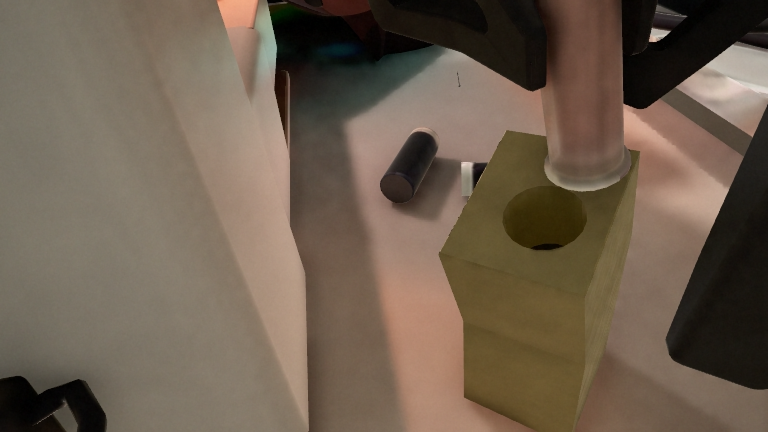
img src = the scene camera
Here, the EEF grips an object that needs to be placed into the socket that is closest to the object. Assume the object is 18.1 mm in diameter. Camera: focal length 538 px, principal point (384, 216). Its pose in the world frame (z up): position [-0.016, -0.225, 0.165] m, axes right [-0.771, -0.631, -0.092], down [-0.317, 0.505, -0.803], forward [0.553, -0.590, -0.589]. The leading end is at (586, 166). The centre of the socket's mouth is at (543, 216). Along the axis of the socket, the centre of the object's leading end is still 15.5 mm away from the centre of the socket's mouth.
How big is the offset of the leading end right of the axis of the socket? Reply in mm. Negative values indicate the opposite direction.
10.3
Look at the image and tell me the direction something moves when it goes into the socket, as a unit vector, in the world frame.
[0.00, -0.31, -0.95]
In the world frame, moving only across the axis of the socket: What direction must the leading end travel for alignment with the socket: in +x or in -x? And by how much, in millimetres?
8.4 mm +x
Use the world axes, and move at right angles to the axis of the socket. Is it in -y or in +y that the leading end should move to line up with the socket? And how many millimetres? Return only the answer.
6.0 mm +y
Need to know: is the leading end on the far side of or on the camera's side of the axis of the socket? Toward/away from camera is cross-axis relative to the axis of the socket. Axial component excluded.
far side
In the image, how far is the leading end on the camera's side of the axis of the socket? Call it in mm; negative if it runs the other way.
-1.8
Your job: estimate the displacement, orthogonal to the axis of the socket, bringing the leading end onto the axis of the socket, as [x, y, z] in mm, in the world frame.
[8.4, 6.0, -1.9]
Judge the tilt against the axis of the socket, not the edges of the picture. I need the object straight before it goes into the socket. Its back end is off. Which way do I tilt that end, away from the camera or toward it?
Toward the camera.
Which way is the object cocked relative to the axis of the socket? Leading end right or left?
right
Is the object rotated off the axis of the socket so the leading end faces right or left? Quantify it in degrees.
2° right
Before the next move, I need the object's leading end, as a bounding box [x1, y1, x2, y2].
[545, 142, 631, 193]
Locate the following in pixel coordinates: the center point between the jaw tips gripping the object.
(592, 46)
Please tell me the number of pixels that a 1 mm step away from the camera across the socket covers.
3.1
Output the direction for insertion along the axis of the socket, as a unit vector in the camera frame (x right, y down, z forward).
[0.28, 0.61, 0.74]
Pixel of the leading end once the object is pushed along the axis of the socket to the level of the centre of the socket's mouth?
(587, 208)
